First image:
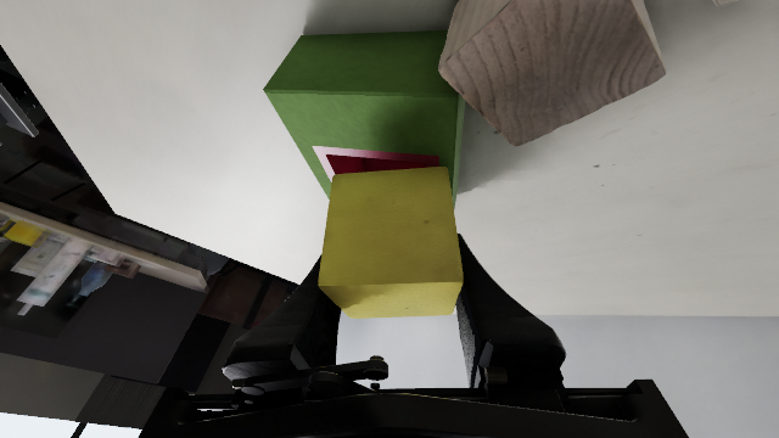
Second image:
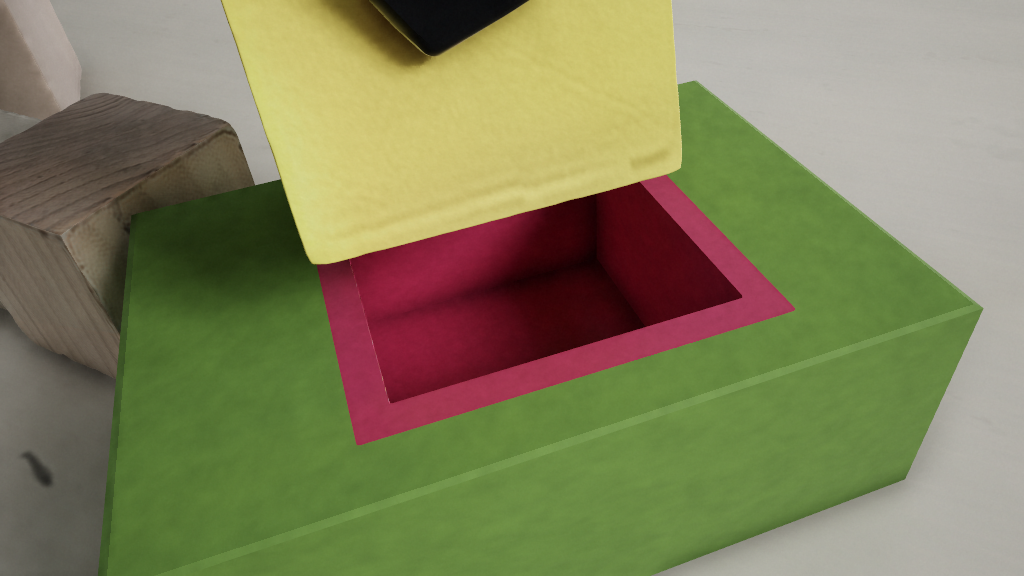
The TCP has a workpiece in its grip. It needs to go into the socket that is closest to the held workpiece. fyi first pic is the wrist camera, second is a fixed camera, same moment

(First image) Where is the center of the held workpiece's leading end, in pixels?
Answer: [394, 203]
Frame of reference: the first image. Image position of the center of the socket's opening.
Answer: [382, 190]
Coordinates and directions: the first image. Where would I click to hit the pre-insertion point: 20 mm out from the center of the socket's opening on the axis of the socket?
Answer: [374, 216]
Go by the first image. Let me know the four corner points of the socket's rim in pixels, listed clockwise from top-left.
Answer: [324, 153], [427, 162], [430, 220], [352, 209]
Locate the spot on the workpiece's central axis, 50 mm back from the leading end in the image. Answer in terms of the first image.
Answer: [395, 283]
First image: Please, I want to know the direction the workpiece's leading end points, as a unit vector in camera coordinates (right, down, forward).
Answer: [0.00, -0.85, 0.53]
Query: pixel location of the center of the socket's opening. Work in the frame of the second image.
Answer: [513, 242]
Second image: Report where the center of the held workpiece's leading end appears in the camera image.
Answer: [466, 167]
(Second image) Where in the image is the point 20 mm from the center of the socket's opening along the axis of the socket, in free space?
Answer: [504, 149]
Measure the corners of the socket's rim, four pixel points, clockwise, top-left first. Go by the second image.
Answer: [331, 198], [596, 133], [743, 297], [389, 405]
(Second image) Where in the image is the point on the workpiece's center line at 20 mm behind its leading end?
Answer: [442, 59]
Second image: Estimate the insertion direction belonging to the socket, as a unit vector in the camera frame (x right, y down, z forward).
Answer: [0.08, 0.75, 0.66]
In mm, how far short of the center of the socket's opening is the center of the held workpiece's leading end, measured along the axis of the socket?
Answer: 12 mm
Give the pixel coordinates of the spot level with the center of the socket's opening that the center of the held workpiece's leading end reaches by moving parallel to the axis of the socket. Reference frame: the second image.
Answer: [473, 217]
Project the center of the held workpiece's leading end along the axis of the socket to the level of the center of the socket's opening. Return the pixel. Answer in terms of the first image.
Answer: [398, 187]
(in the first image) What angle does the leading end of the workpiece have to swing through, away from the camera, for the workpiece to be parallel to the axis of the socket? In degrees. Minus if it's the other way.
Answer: -6
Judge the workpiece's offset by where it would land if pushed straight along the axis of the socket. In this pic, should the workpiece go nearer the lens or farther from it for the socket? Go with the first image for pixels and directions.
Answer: Farther
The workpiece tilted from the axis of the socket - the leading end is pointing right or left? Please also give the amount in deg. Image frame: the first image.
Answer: left, 13°
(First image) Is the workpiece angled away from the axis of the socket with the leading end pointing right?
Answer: no
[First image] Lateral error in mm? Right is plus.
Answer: 9 mm
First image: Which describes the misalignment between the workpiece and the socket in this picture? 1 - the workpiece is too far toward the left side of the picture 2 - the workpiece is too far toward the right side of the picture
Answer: 2
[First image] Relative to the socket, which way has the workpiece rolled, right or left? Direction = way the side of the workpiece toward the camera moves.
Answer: right
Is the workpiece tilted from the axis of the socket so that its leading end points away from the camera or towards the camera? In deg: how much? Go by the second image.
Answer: towards, 14°
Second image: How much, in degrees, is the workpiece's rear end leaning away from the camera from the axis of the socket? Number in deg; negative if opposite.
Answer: +14
